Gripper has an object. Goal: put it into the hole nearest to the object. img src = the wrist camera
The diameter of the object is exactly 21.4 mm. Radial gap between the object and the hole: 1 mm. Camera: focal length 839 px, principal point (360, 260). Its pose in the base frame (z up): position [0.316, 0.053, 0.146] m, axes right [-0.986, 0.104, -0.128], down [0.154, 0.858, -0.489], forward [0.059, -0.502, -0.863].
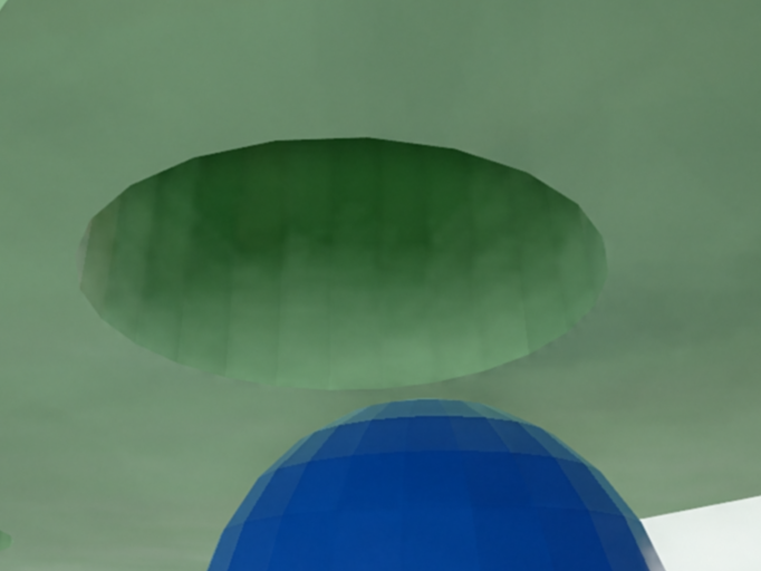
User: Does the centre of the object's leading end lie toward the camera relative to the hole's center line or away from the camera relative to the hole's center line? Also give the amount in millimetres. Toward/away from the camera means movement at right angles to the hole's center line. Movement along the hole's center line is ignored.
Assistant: Away, 5.8 mm
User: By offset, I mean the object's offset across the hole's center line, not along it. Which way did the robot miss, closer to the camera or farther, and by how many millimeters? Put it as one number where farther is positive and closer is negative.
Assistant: +5.8 mm
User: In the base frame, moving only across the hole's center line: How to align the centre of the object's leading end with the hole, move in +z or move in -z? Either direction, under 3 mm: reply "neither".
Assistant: +z
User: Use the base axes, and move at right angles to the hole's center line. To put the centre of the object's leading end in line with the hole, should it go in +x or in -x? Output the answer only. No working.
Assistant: +x
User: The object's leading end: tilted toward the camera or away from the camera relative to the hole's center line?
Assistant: Toward
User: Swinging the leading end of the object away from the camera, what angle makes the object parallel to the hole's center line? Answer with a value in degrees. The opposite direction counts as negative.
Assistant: 5
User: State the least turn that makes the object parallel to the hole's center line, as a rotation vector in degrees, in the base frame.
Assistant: [5, -1, 1]
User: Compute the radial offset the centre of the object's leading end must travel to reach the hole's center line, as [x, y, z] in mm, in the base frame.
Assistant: [3.1, -0.3, 6.1]
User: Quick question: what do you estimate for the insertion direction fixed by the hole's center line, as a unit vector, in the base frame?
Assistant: [-0.10, -1.00, 0.00]
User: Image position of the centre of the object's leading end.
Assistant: (423, 406)
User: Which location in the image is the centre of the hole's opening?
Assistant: (343, 297)
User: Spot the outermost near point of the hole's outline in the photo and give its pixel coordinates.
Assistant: (324, 136)
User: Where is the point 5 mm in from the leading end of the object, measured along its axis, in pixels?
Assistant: (427, 510)
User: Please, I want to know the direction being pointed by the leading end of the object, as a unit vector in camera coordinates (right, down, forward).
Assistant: [-0.01, -0.91, 0.41]
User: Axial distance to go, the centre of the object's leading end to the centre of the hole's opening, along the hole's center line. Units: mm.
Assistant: 3.2 mm
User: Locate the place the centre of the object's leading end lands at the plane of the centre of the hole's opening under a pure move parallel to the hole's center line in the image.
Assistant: (420, 346)
